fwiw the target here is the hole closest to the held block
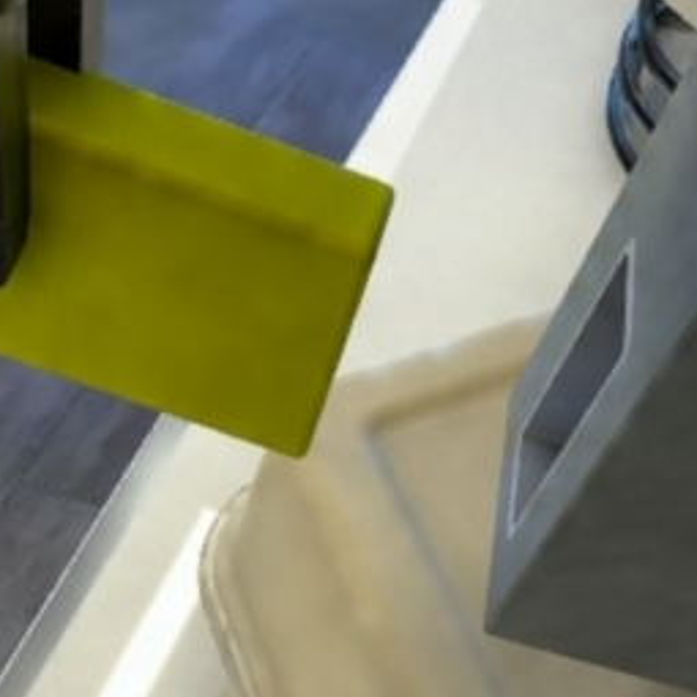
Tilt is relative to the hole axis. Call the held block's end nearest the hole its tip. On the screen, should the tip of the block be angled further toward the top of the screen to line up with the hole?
Yes
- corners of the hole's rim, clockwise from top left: (628, 247), (624, 353), (511, 531), (521, 433)

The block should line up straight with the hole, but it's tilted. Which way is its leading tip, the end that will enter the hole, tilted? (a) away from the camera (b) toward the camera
b

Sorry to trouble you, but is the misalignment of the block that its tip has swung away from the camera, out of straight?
No

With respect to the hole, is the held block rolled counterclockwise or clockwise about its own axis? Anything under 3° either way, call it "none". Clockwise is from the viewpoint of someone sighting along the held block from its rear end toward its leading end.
counterclockwise
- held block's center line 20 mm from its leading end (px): (174, 267)
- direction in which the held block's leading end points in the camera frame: [0.94, 0.32, 0.10]

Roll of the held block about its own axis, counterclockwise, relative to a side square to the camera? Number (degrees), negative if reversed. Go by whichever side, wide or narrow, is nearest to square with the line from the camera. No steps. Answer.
-36
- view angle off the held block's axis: 89°

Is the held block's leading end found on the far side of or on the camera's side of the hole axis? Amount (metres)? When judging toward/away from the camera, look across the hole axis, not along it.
0.0042 m to the camera's side

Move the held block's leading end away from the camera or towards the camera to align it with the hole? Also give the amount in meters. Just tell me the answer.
0.0042 m away
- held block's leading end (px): (349, 331)
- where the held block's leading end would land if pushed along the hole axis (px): (574, 401)
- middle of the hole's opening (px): (566, 398)
